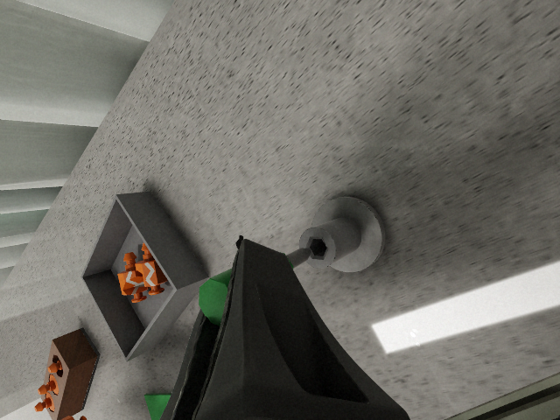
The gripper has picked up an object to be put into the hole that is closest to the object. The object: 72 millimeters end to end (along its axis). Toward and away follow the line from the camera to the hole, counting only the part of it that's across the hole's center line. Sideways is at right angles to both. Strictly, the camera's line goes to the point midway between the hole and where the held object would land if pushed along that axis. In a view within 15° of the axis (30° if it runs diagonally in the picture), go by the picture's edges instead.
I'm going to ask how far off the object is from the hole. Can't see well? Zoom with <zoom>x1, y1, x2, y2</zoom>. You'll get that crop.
<zoom>260, 200, 360, 300</zoom>
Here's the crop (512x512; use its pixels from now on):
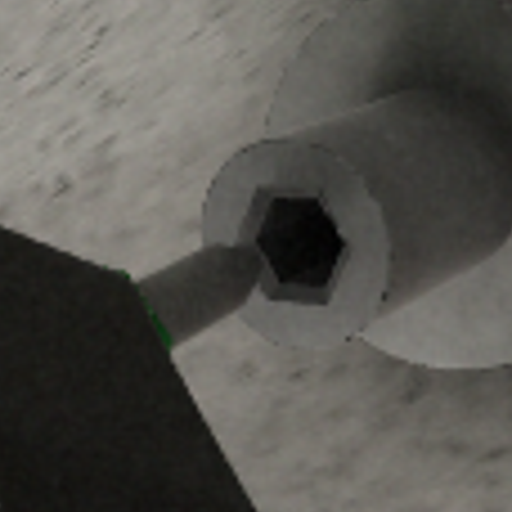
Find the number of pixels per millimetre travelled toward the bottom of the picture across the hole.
10.0
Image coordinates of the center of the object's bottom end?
(250, 261)
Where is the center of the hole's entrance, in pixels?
(292, 245)
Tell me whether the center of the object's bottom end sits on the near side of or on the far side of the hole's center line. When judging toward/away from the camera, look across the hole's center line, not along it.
far side
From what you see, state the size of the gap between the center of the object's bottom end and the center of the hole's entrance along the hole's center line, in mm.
2.7
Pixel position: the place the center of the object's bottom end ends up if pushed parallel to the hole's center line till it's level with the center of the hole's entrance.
(263, 255)
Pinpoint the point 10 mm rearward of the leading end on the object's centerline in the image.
(205, 286)
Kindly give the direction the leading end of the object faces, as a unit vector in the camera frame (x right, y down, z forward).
[0.50, -0.14, 0.85]
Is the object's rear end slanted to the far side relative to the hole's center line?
no
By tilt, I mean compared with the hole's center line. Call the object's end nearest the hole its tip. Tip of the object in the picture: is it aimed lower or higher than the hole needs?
higher
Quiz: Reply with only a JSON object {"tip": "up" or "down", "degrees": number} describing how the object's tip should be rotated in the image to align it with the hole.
{"tip": "down", "degrees": 2}
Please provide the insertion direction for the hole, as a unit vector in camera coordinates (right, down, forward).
[0.57, -0.13, 0.81]
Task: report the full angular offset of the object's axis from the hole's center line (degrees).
5
